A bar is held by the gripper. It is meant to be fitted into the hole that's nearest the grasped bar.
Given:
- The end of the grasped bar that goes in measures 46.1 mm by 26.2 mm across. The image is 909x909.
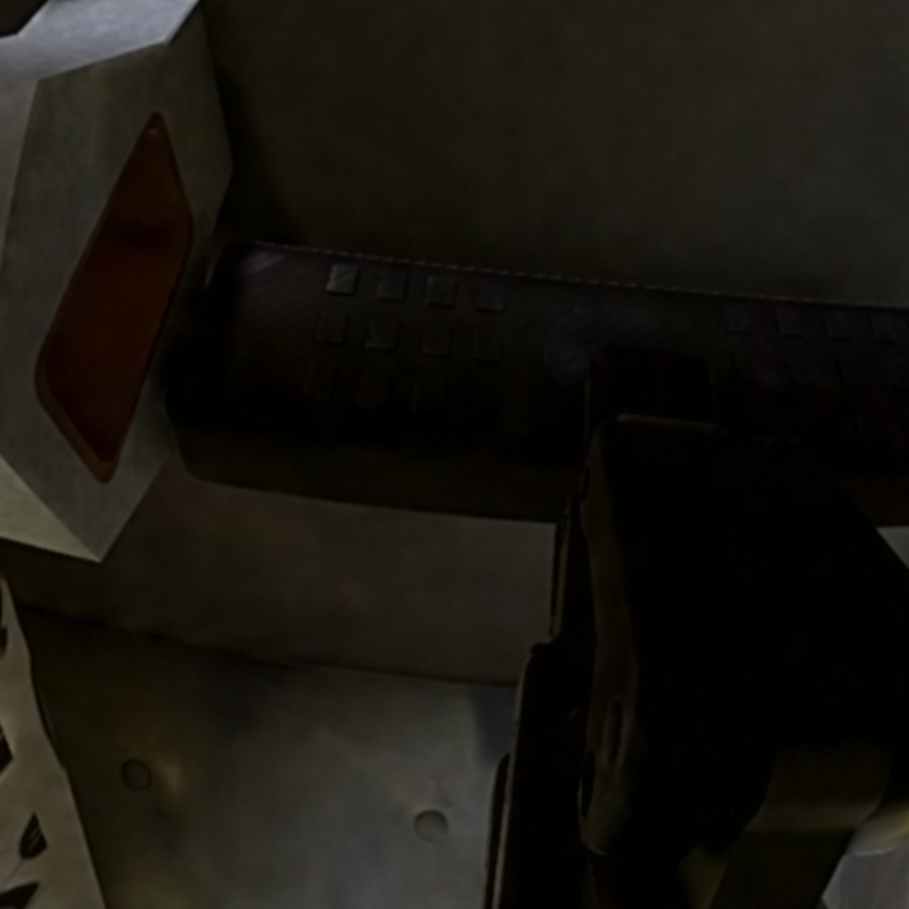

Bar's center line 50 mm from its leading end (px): (449, 387)

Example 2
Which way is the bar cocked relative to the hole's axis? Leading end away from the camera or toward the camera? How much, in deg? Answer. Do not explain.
Toward, 4 degrees

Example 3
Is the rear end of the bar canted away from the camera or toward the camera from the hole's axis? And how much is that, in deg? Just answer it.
Away, 4 degrees

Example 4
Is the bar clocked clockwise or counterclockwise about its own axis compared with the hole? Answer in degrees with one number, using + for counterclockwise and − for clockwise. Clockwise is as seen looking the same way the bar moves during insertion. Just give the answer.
-8

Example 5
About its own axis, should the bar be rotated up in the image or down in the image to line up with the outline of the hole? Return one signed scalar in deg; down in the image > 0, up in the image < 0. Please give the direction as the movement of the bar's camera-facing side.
8
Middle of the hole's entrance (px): (127, 294)

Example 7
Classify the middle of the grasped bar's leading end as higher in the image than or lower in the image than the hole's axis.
Lower

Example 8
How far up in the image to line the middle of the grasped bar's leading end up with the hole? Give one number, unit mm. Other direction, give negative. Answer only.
8.9
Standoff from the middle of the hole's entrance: 2.1 mm

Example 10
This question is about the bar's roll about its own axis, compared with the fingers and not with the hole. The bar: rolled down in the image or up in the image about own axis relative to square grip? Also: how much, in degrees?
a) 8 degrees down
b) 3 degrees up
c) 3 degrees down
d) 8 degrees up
a
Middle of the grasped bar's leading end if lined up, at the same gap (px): (138, 295)
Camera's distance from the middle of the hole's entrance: 14.7 cm
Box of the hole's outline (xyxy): [38, 118, 191, 474]

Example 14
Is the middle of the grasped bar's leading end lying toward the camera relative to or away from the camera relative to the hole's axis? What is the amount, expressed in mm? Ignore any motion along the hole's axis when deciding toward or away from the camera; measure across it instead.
Away, 33.5 mm
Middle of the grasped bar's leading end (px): (200, 354)

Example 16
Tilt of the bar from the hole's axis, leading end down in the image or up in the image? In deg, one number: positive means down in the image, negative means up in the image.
-1
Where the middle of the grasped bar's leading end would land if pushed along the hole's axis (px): (190, 353)
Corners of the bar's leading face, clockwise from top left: (222, 235), (233, 316), (180, 479), (157, 403)
